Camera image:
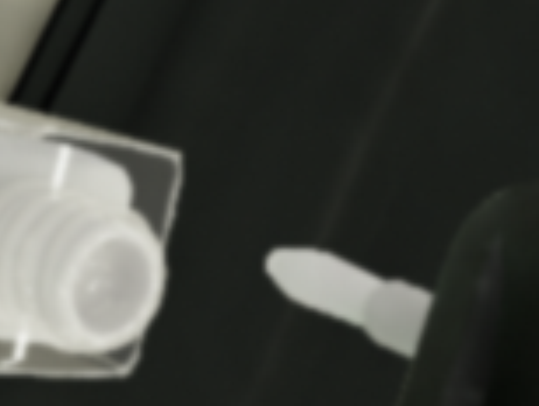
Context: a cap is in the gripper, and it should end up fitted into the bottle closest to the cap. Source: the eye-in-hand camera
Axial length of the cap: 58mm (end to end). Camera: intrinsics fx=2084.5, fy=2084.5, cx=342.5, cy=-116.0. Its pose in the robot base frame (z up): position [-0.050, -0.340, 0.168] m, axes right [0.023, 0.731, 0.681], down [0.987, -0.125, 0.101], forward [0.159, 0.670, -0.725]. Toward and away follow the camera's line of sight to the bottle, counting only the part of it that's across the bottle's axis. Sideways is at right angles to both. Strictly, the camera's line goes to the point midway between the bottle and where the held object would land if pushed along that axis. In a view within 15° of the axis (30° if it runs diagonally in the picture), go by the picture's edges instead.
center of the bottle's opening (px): (114, 286)
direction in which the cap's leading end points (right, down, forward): [-0.62, -0.13, 0.77]
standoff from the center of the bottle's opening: 15.8 mm
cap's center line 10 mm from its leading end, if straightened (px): (376, 296)
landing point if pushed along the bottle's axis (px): (143, 214)
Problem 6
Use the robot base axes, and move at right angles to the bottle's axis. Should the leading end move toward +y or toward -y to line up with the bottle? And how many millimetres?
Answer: -y, 3.0 mm
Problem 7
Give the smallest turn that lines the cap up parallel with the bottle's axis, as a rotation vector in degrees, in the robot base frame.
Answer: [-4, -1, 0]
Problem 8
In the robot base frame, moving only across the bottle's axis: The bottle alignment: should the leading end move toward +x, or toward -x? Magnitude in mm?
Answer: +x, 5.0 mm
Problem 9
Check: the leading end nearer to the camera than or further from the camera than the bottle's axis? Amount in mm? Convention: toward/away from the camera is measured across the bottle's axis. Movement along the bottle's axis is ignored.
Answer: further, 0.1 mm
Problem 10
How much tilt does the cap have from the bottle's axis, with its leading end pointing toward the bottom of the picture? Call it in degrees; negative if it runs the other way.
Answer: -3
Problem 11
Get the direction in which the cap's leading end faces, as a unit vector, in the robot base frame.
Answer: [-0.02, 0.08, -1.00]
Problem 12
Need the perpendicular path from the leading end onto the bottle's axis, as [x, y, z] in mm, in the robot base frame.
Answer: [5.0, -3.0, 0.0]
